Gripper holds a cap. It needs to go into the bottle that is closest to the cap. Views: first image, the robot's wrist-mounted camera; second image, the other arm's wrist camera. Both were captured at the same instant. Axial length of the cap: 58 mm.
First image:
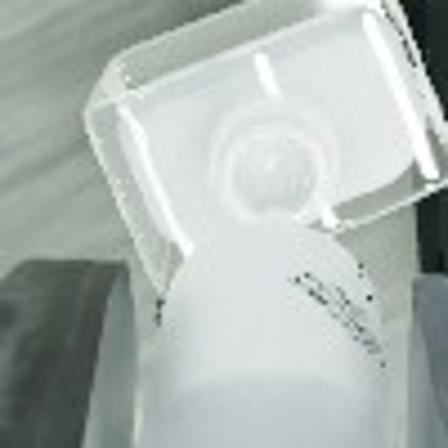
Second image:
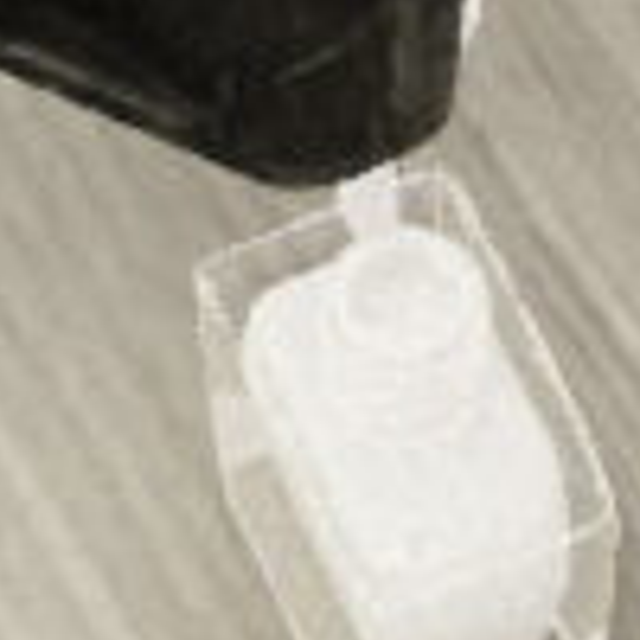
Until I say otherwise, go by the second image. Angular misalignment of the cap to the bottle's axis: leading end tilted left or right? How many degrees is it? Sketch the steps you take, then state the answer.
Leading end at (370, 233)
10 mm back along its center line: (364, 151)
If it were straight, that would be at (368, 152)
The difference has a component of 3.9 px left
At about 15.37 px/mm, that's 3.9 / 15.37 = 0.3 mm
Its rear end leans asin(0.3 / 10) = 2° that way, so its leading end points right
Final answer: 2° right
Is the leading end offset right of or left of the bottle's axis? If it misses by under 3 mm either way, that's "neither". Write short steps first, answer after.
Leading end at (370, 233), bottle at (401, 289)
Gap along the axis ≈ 7.2 mm
Pushed straight in, it lands at (372, 289)
Its miss has a component of 29.4 px left
Scale that way ≈ 14.72 px/mm
Offset = 29.4 / 14.72 = 2.0 mm
Final answer: neither
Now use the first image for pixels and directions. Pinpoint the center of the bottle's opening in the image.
(274, 178)
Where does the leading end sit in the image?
(273, 220)
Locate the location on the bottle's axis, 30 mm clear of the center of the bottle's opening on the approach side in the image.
(276, 273)
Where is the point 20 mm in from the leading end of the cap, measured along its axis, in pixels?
(271, 294)
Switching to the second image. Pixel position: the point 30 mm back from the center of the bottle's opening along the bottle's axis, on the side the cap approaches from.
(397, 42)
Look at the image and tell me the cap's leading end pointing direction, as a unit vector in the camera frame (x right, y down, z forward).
[0.13, 0.35, 0.93]
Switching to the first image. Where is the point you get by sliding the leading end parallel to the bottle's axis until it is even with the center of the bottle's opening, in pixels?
(273, 200)
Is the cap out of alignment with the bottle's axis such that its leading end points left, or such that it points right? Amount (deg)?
1° right
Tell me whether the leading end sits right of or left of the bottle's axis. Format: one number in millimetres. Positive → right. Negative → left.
-0.1
